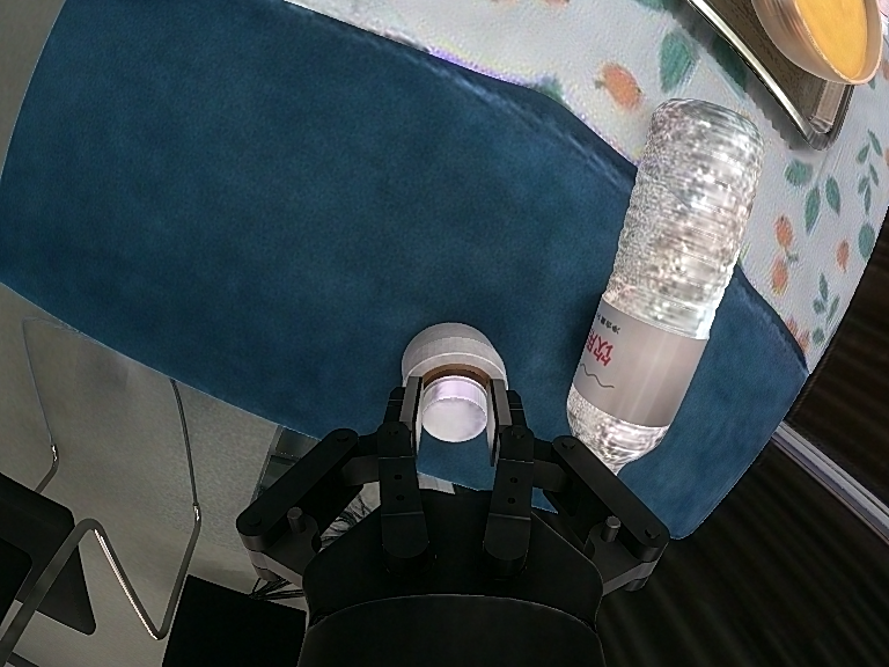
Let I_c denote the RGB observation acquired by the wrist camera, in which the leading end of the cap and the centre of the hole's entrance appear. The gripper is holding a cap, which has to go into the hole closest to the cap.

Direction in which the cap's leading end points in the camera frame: [0.04, -0.57, 0.82]
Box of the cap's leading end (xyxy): [421, 375, 488, 423]
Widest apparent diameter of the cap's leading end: 66 px
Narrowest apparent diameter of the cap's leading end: 48 px
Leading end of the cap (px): [454, 400]
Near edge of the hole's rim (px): [453, 368]
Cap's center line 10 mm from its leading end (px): [454, 415]
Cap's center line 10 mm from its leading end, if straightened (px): [455, 416]
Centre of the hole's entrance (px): [455, 394]
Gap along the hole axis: 6 mm
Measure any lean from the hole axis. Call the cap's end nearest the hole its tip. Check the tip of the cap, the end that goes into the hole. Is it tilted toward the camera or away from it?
Away from it
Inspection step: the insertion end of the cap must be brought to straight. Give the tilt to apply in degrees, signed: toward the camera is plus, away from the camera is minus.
3°
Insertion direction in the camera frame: [-0.02, -0.61, 0.79]
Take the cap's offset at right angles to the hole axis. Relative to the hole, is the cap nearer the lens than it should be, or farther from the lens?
Nearer
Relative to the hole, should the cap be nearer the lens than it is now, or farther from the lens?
Farther
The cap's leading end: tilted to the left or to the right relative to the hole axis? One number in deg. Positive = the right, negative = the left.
3
